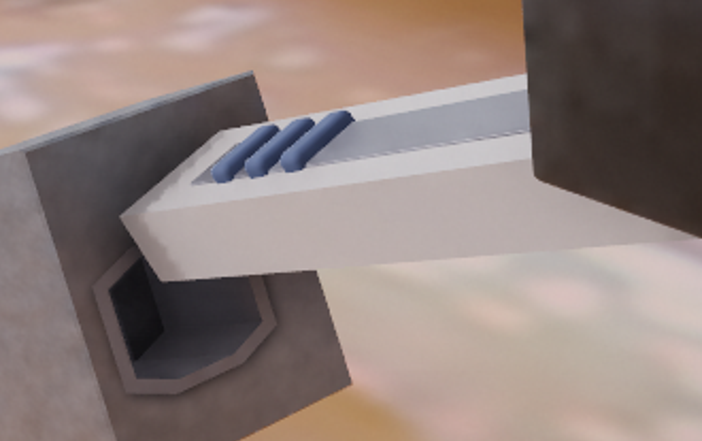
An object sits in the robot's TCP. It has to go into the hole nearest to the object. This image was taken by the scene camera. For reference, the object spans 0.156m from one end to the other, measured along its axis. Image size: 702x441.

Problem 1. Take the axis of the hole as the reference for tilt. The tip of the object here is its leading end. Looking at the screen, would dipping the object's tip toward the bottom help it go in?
Yes

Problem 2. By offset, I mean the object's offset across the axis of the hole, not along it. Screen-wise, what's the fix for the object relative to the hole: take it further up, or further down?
Take it further down on the screen.

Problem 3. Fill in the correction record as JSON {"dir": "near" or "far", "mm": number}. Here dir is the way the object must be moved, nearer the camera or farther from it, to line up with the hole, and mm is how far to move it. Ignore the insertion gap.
{"dir": "near", "mm": 2.1}

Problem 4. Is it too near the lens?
No

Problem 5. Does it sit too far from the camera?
Yes.

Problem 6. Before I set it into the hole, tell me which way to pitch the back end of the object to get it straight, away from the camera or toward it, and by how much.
Away from the camera by 2.5°

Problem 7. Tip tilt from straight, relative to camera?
2.5° away from the camera.

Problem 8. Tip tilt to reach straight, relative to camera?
2.5° toward the camera.
